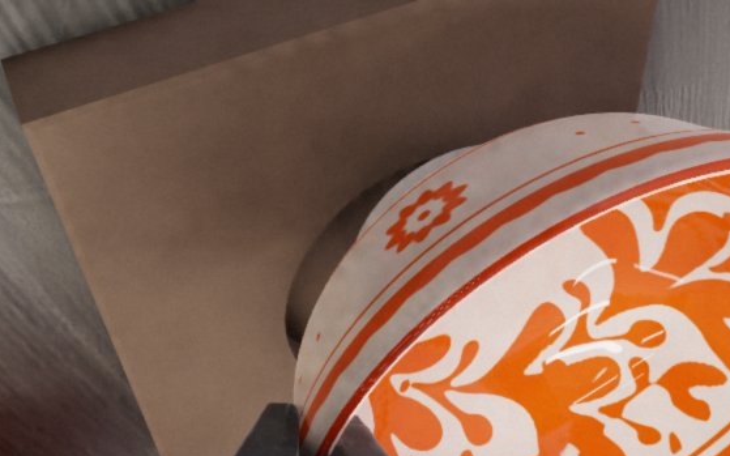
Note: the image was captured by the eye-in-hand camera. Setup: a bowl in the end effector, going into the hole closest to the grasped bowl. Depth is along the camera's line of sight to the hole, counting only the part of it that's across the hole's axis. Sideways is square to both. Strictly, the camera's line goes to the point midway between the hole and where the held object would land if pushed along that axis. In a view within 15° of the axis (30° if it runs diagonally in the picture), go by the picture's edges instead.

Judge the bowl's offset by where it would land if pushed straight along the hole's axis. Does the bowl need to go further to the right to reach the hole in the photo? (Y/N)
N
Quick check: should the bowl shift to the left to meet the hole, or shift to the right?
It should shift to the left.
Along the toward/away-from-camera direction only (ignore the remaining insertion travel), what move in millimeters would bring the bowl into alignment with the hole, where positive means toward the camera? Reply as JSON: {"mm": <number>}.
{"mm": -13.5}
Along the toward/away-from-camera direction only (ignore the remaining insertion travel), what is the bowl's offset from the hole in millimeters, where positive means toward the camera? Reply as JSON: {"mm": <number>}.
{"mm": 13.5}
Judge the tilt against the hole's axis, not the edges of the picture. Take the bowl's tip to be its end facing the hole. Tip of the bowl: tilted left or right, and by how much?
Right by 4°
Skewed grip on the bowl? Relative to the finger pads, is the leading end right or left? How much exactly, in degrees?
19 degrees left
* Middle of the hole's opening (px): (419, 284)
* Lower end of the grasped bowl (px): (452, 240)
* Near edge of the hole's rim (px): (346, 205)
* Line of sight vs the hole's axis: 50 degrees
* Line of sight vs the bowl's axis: 48 degrees
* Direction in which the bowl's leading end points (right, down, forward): [-0.33, -0.65, 0.68]
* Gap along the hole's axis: 7.9 mm
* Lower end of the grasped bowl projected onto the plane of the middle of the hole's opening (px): (434, 221)
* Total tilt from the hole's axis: 4 degrees
